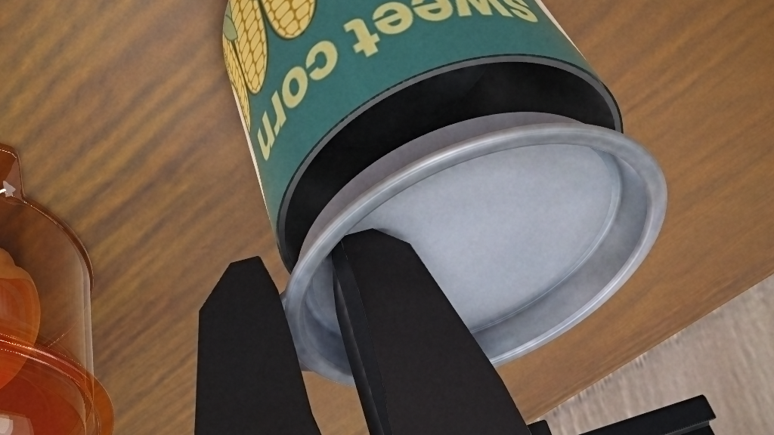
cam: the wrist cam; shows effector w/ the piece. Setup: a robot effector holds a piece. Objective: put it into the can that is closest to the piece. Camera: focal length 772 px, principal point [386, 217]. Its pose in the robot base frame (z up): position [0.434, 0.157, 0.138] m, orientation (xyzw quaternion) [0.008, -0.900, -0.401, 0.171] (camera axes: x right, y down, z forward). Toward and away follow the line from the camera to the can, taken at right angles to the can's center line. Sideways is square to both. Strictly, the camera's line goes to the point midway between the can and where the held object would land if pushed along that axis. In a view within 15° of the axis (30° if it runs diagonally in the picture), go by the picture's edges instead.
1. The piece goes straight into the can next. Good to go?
Not yet. Move the piece 2 mm right. Then slide it straight in.
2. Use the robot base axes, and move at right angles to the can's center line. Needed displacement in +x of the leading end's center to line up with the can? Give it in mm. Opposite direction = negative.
-1
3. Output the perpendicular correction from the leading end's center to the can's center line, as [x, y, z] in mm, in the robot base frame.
[-1.4, -1.3, 0.0]
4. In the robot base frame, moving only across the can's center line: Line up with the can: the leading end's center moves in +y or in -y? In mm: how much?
1 mm -y
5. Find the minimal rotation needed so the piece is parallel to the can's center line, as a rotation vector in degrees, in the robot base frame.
[1, 0, 0]
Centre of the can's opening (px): [454, 201]
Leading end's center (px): [462, 242]
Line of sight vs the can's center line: 53 degrees
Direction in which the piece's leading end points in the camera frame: [-0.30, -0.73, 0.61]
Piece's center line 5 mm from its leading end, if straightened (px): [473, 264]
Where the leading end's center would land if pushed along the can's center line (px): [445, 207]
